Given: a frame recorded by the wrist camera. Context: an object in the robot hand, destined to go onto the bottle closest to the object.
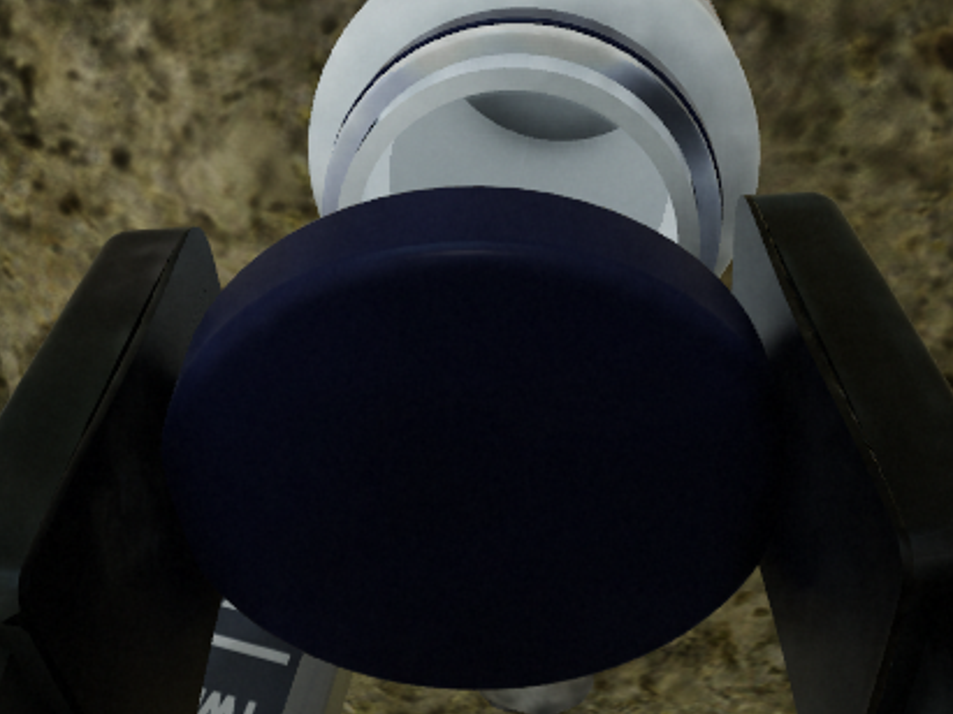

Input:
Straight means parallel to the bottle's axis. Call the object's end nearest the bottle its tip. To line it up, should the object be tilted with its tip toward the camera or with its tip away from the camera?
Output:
Tilt it 8° with its tip away from the camera.

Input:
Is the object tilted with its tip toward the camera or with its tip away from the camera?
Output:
It's tilted 8° with its tip toward the camera.

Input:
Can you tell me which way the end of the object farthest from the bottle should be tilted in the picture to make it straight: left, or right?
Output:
Left
